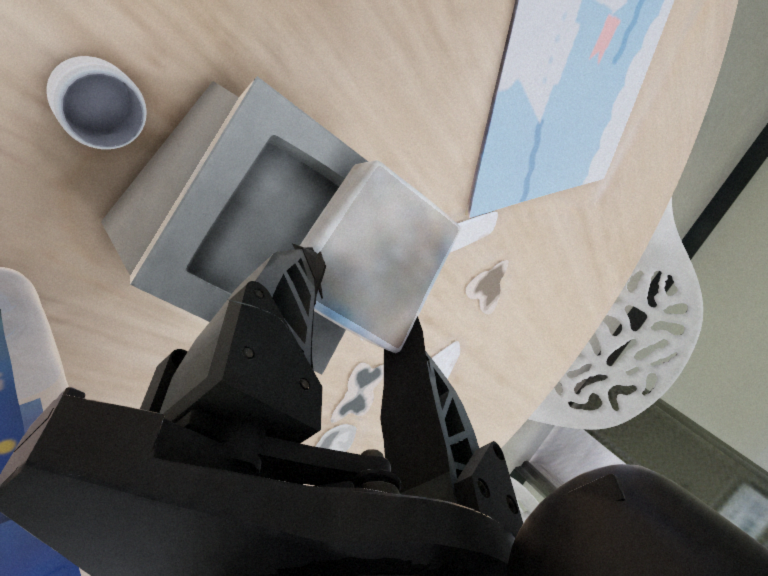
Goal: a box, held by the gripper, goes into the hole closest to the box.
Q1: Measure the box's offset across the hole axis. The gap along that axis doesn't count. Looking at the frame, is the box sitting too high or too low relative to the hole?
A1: Too low
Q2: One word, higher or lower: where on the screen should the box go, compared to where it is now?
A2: higher
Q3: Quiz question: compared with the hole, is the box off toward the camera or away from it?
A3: Away from it
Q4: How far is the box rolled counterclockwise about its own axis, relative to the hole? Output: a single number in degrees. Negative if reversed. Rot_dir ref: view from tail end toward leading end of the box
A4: -4
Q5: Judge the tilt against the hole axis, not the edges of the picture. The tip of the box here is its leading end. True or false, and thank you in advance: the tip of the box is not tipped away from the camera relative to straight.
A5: True
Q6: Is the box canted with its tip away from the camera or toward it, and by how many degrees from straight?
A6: Tip toward the camera, 5°
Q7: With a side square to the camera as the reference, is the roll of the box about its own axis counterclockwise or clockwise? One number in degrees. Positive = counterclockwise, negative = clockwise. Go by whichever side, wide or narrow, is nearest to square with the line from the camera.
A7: -31
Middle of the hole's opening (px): (287, 232)
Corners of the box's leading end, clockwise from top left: (352, 157), (431, 228), (367, 345), (273, 285)
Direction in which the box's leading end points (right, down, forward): [-0.54, -0.09, 0.83]
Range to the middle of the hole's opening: 19.8 cm
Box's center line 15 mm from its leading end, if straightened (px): (376, 255)
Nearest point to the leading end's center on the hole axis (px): (291, 233)
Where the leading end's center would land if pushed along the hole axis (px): (354, 253)
